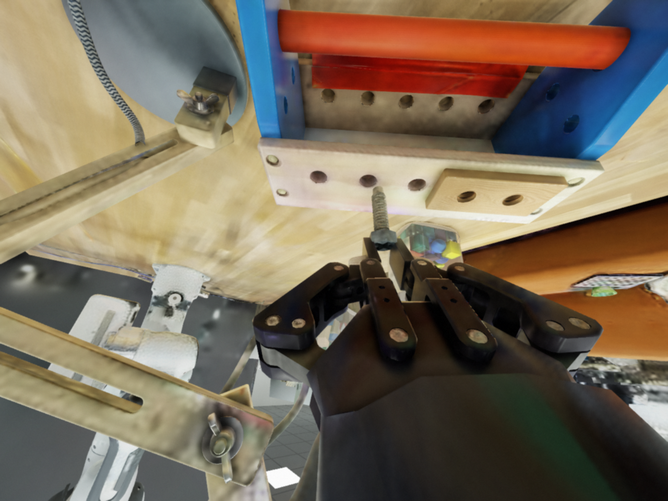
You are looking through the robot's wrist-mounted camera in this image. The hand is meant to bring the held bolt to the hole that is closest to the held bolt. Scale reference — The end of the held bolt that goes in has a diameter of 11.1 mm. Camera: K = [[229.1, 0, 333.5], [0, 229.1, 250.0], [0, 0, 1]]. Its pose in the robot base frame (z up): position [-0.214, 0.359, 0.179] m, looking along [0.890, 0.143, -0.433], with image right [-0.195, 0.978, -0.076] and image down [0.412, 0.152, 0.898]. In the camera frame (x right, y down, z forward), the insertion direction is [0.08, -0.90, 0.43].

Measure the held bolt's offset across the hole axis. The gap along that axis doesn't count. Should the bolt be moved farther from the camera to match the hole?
No

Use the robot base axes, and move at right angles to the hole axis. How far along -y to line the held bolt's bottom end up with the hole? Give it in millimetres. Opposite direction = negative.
8.2

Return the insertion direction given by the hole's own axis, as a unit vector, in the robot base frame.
[0.00, 0.00, -1.00]

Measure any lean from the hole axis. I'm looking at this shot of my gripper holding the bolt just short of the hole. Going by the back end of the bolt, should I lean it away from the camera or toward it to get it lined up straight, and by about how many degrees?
Toward the camera, 3°

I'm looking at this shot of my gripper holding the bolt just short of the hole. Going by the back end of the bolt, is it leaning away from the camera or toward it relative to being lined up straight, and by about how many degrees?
Away from the camera, 3°

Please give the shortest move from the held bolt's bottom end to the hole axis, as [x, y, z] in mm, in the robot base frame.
[0.8, -8.2, 0.0]

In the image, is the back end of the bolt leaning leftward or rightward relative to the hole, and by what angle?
Rightward, 4°

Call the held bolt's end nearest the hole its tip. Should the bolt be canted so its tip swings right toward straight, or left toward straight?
Right
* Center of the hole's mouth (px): (367, 181)
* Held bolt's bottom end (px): (377, 189)
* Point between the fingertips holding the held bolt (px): (380, 250)
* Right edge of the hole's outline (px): (376, 180)
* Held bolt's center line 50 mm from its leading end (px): (382, 245)
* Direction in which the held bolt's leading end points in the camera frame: [0.00, -0.92, 0.40]
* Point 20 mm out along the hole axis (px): (367, 200)
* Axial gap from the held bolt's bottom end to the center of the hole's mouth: 6.8 mm
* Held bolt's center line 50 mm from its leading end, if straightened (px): (378, 243)
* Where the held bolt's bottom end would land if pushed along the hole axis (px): (377, 182)
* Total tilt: 5°
